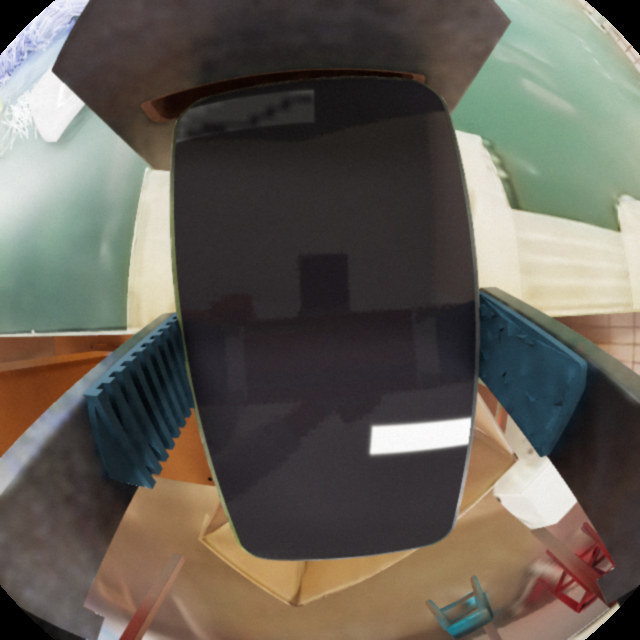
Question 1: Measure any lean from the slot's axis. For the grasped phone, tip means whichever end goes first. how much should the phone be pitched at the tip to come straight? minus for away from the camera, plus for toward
-7°
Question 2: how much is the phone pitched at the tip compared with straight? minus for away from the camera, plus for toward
+7°
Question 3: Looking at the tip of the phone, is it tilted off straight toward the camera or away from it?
Toward
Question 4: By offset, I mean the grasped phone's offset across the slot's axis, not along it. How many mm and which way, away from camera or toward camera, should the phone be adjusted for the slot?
1 mm away from the camera.
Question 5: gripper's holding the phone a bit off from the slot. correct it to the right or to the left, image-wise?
to the left
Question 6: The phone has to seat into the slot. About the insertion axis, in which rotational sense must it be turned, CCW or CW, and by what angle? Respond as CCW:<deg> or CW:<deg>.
CW:2
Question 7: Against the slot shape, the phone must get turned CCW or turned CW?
CW
